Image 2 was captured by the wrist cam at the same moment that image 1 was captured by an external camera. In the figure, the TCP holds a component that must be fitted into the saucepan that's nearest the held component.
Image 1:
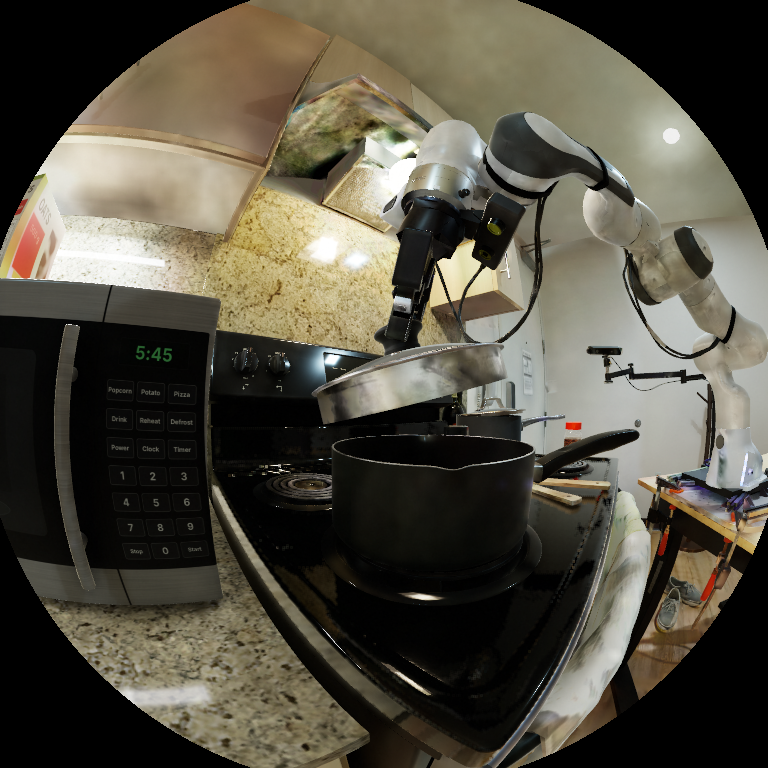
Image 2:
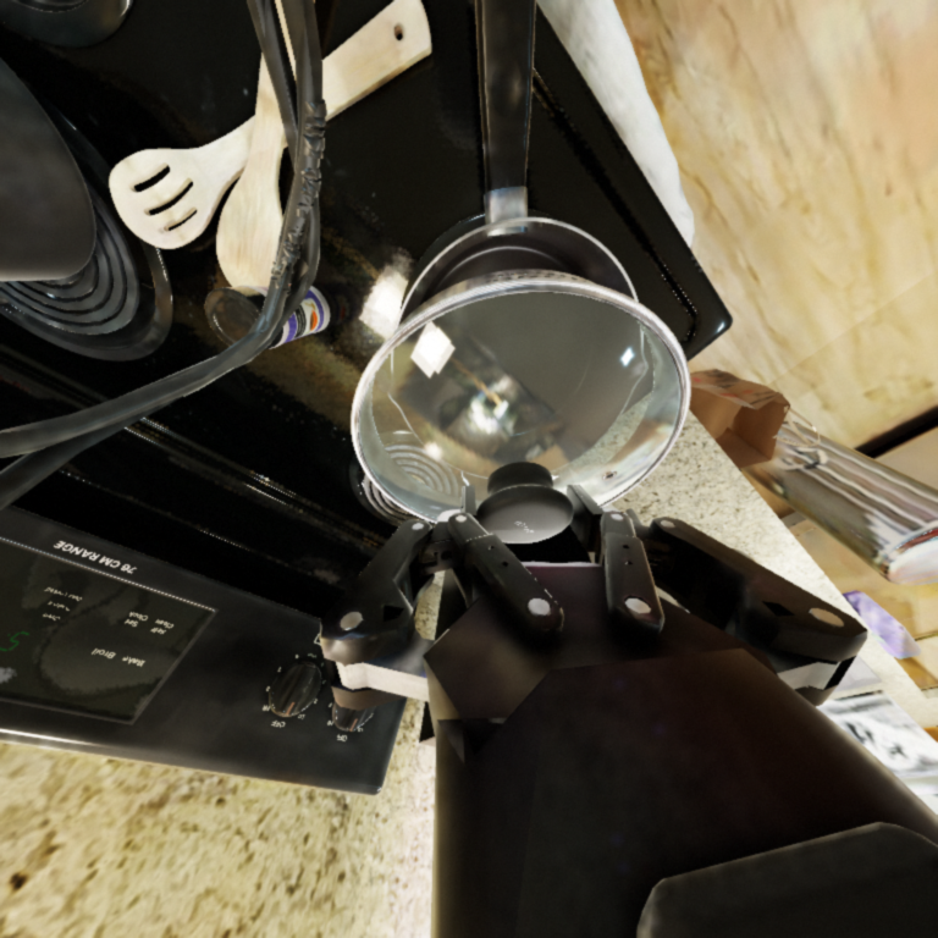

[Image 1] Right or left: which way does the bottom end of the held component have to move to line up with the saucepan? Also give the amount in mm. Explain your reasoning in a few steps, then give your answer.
Leading end at [416, 401], saucepan at [434, 446]
Gap along the axis ≈ 45.7 mm
Pushed straight in, it lands at [415, 445]
Its miss has a component of 19.2 px left
Scale that way ≈ 0.96 px/mm
Offset = 19.2 / 0.96 = 20.0 mm
Final answer: right, 20.0 mm
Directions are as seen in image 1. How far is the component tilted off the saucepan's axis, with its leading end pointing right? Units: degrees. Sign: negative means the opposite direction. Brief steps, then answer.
Leading end at [416, 401]
50 mm back along its center line: [404, 356]
If it were straight, that would be at [416, 354]
The difference has a component of 11.7 px left
At about 0.94 px/mm, that's 11.7 / 0.94 = 12.4 mm
Its tail end leans asin(12.4 / 50) = 14° that way, so its leading end points right
Final answer: 14
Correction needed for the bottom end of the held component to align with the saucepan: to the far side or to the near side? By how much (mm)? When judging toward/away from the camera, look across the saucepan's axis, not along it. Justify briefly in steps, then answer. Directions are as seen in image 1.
Image 1: leading end at [416, 401], saucepan at [434, 446]
Image 2: leading end at [507, 426], saucepan at [512, 380]
Let g be the gap along the axis, d the offset away from image 1's camera, and s the offset to the right in image 1
s ≈ -20.0 mm
In image 1 it looks 46.1 mm out along the axis: 0.99 g + 0.14 d = 46.1
In image 2 it looks -13.9 mm across the axis (right is positive): -0.93 d + 0.38 s = -13.9
Solving: g = 45.6 mm, d = 6.8 mm
Final answer: near side, 6.8 mm
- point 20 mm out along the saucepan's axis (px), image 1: [434, 426]
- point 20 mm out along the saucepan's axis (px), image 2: [515, 388]
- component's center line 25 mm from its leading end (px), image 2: [511, 450]
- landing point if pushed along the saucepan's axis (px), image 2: [503, 403]
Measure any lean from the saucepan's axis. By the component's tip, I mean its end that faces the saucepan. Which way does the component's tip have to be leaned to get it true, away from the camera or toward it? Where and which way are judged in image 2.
Away
